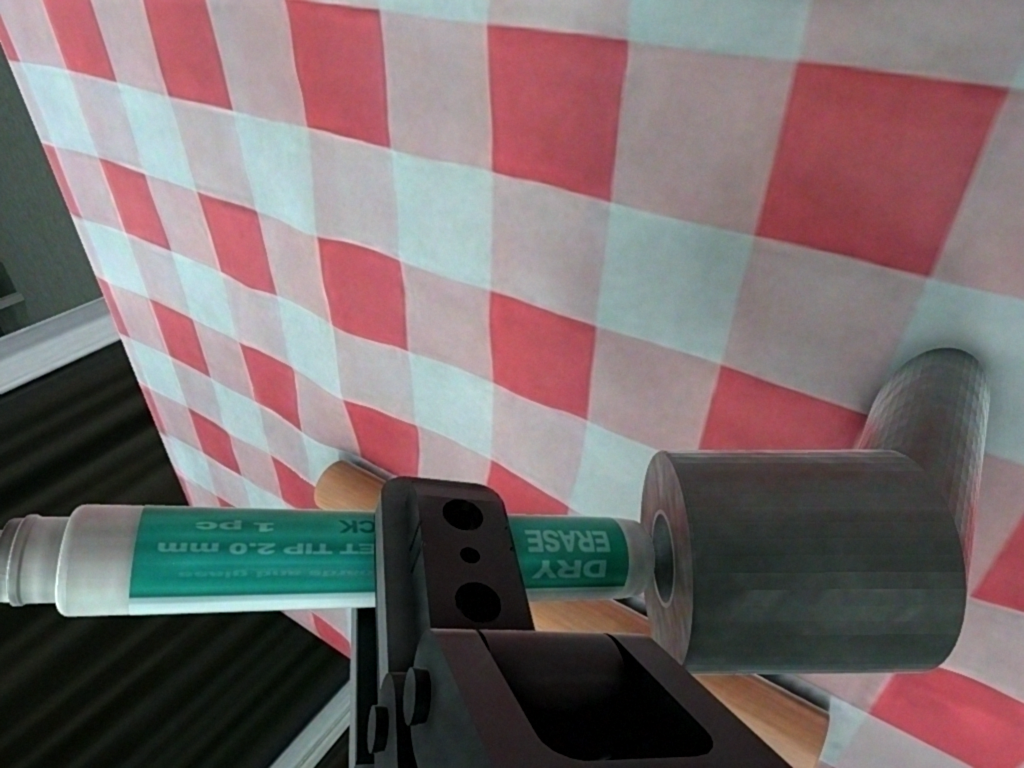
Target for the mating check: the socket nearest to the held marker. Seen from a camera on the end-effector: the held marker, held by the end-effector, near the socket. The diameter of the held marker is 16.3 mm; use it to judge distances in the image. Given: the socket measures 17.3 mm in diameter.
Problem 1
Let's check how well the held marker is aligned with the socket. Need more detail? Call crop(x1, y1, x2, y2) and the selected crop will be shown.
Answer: crop(480, 440, 730, 690)
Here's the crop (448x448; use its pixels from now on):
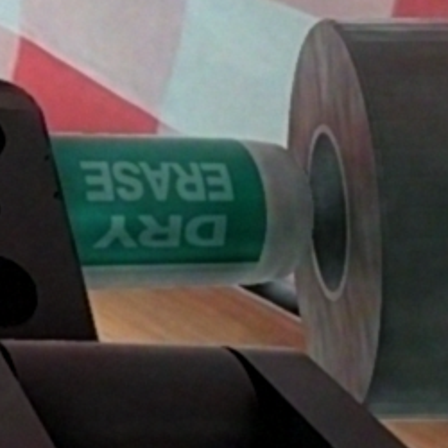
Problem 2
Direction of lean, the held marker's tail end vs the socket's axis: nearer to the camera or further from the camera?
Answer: nearer
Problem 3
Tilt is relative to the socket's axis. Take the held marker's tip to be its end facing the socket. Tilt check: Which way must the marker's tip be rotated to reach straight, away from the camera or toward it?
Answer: The tip must be rotated 22° toward the camera.
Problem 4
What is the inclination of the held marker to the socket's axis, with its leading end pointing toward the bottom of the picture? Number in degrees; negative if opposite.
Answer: 0
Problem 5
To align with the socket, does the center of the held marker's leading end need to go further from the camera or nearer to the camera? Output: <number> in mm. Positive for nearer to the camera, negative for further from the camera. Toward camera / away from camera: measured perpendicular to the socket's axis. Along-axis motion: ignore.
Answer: 4.6
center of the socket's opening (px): (326, 211)
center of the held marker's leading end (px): (279, 210)
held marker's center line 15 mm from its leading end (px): (164, 210)
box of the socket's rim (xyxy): [308, 132, 347, 292]
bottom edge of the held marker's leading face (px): (282, 279)
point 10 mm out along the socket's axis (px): (237, 211)
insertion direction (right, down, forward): [1.00, 0.00, 0.02]
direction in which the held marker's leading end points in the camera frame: [0.92, 0.10, 0.39]
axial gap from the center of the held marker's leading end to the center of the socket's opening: 4.4 mm
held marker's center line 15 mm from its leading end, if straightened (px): (149, 210)
